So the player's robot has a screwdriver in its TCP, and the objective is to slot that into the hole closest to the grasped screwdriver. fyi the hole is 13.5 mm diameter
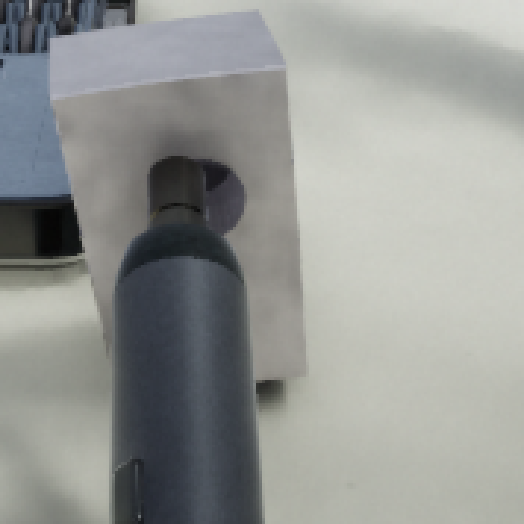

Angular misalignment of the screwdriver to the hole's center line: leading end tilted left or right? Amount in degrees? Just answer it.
6.1 degrees right
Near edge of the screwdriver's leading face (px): [171, 154]
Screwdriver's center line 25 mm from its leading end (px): [180, 305]
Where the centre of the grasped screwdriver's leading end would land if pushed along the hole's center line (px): [175, 169]
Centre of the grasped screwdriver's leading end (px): [176, 174]
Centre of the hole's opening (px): [196, 201]
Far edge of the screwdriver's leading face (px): [181, 195]

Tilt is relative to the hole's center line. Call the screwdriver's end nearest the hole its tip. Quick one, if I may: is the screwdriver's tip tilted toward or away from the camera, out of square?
Toward

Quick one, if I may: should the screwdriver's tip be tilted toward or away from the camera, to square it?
Away

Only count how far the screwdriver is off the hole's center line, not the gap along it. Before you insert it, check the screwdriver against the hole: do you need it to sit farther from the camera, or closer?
Farther
